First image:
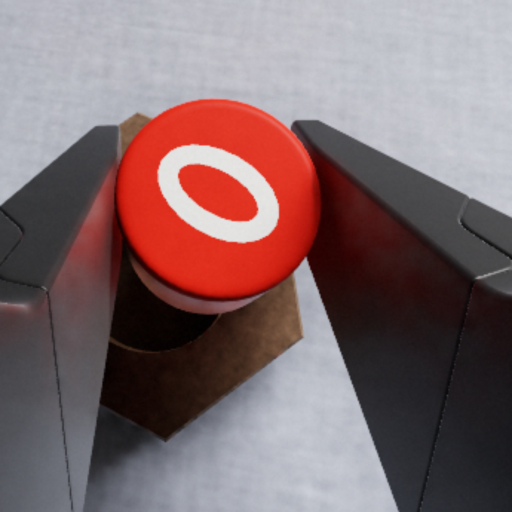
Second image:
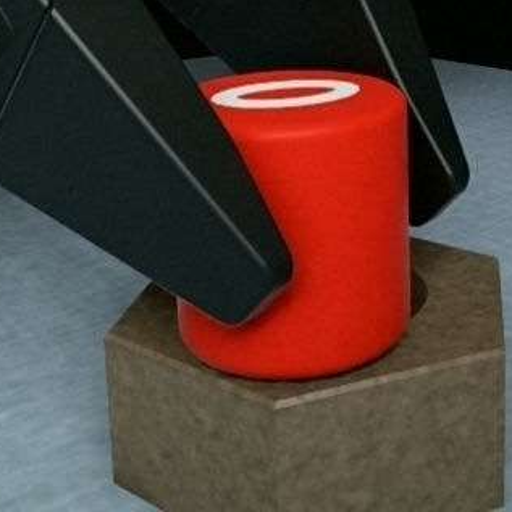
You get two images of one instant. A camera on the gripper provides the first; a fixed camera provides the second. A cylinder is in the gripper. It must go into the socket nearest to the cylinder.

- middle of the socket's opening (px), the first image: (150, 262)
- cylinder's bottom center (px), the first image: (204, 230)
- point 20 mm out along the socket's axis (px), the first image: (144, 247)
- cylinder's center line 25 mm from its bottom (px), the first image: (215, 199)
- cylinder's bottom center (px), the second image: (295, 321)
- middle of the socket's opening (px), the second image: (318, 291)
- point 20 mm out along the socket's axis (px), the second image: (314, 149)
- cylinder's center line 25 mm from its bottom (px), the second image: (287, 128)
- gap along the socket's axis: 1 mm
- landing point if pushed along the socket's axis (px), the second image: (296, 328)
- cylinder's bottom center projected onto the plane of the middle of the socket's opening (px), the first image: (204, 231)

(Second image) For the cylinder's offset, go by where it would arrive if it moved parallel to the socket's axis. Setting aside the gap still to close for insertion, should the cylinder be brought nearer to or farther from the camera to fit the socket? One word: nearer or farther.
farther

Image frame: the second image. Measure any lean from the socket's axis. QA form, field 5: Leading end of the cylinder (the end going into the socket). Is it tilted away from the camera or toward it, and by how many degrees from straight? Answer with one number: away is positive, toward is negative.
2°

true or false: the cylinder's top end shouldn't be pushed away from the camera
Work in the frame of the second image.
false

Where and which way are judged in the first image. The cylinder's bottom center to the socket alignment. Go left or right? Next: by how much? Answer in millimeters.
left, 10 mm

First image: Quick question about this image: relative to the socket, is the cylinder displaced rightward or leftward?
It's displaced rightward.
